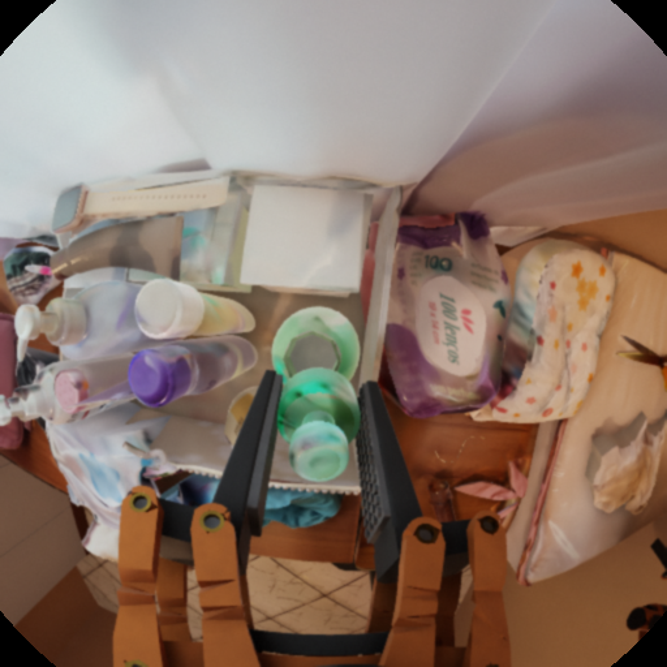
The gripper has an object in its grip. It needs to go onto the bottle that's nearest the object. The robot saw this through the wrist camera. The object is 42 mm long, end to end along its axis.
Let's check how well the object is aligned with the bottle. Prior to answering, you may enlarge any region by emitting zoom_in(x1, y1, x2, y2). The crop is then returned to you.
zoom_in(210, 290, 430, 510)
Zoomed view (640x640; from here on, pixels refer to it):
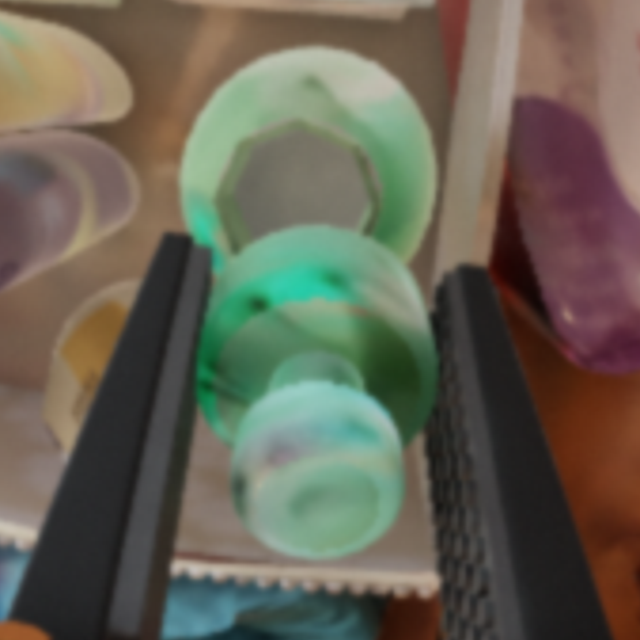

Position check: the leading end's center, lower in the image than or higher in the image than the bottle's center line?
lower

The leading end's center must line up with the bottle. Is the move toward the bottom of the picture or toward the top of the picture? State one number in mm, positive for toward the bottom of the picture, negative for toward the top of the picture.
-17.0

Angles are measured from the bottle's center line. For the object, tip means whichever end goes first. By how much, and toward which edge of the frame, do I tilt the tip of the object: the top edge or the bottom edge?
13° toward the bottom edge

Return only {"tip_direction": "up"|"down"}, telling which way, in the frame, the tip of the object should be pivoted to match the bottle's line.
{"tip_direction": "down"}

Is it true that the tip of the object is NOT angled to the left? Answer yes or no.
no

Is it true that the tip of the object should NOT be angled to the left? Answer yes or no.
yes

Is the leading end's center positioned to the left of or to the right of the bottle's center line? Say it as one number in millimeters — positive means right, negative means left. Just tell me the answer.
3.7

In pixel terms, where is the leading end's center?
(316, 327)

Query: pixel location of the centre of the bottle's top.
(297, 203)

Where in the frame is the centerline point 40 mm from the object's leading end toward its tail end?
(317, 494)

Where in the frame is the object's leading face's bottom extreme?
(317, 419)

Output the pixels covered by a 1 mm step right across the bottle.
6.0

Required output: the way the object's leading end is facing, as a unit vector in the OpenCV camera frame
[-0.05, -0.25, 0.97]

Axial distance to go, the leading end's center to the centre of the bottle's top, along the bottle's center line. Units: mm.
Hard to tell from nearly end-on: roughly 10 to 26 mm. A look from the side would settle it.

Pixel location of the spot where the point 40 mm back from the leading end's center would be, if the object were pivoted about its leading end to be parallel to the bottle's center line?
(299, 424)

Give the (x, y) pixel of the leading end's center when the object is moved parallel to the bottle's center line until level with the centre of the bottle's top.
(320, 304)

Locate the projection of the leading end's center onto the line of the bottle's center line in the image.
(290, 216)
